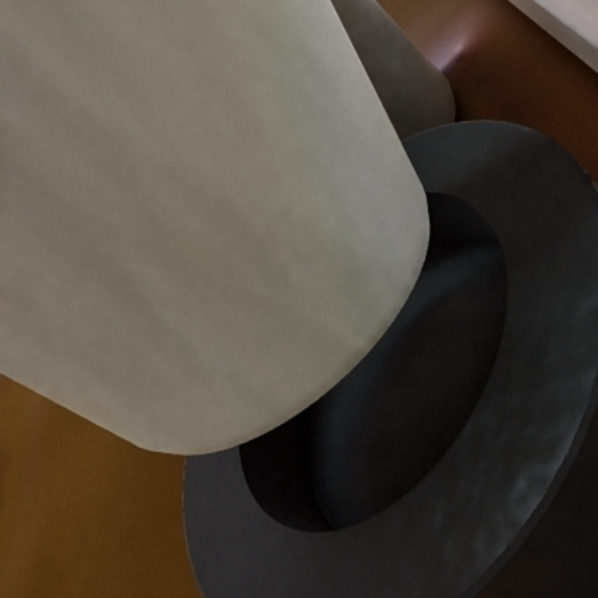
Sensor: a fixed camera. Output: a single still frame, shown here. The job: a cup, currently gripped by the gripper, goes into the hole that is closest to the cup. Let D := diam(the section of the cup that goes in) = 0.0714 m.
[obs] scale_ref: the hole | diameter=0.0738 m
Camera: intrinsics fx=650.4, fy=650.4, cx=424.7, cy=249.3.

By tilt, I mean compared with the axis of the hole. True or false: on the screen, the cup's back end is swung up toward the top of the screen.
True
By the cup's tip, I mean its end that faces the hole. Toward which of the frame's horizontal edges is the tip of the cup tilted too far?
Toward the bottom edge
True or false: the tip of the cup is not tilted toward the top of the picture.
True
